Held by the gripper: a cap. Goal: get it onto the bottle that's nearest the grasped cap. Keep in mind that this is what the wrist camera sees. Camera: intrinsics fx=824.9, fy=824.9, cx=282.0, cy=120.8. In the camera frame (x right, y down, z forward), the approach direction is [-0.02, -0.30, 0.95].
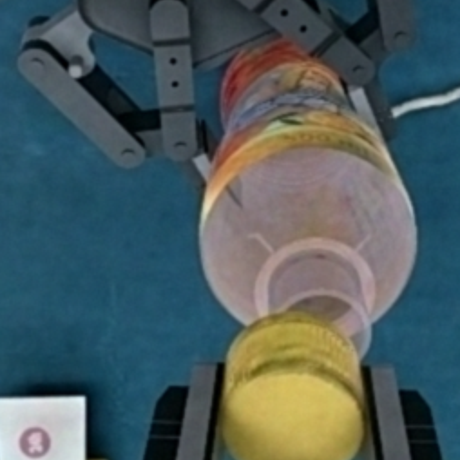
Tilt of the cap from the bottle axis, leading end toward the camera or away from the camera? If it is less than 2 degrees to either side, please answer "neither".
neither

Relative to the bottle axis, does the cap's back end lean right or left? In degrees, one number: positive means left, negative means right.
1

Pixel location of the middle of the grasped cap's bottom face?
(292, 371)

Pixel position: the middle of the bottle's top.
(320, 334)

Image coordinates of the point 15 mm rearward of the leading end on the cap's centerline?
(293, 412)

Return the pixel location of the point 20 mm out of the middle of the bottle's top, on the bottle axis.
(325, 384)

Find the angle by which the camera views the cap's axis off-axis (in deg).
34

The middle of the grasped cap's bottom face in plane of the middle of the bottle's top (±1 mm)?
no

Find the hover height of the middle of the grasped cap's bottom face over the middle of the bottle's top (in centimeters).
1.54

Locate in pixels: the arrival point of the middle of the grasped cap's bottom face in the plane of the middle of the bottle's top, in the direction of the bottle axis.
(290, 333)
